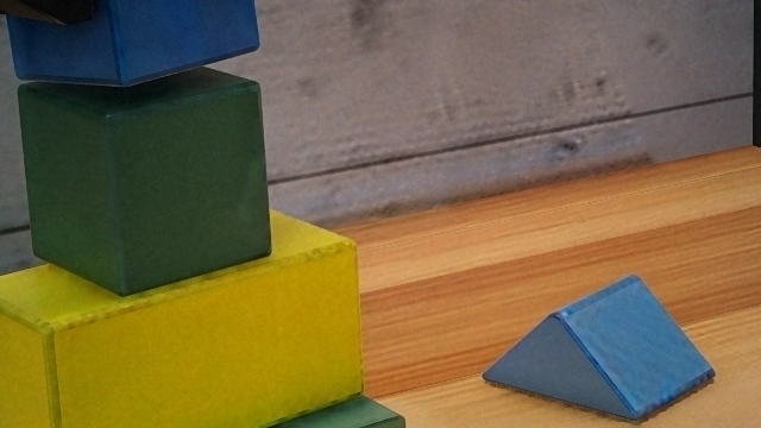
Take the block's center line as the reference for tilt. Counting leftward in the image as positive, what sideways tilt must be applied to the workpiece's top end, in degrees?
-4°
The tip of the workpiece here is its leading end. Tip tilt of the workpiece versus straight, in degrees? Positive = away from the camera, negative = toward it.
-5°
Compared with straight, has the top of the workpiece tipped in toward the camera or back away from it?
It has tipped 5 degrees back away from the camera.
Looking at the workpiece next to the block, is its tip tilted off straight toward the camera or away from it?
Its tip is tilted off toward the camera.
